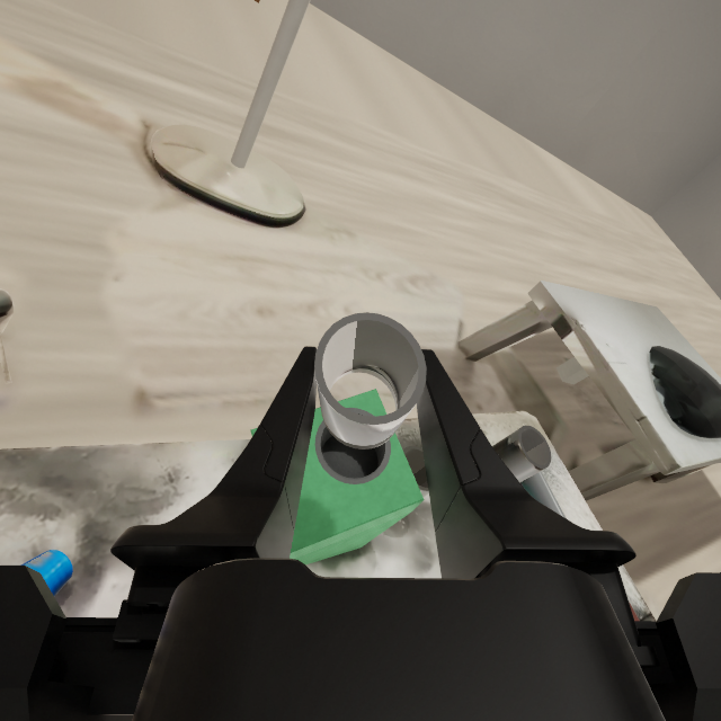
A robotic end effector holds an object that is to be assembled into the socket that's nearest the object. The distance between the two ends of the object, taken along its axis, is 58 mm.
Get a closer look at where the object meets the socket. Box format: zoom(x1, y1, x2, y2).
zoom(180, 260, 500, 580)
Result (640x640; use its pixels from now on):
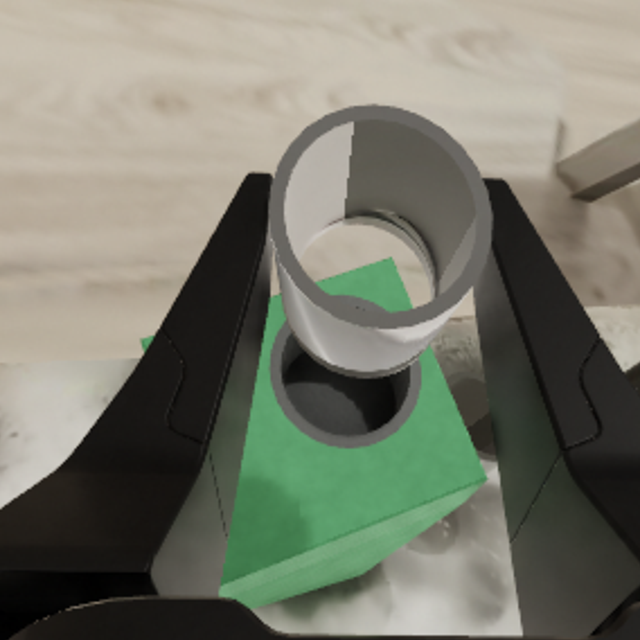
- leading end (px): x=361, y=294
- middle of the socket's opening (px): x=345, y=368
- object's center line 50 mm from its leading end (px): x=376, y=227
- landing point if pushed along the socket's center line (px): x=334, y=405
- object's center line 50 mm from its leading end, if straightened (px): x=389, y=178

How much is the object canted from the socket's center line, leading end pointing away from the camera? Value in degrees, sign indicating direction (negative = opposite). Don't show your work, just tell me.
10

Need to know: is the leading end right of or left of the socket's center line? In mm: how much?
left, 0.6 mm

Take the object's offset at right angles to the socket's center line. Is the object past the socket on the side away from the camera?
No

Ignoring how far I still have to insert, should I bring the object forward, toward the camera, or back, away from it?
I should bring it back.
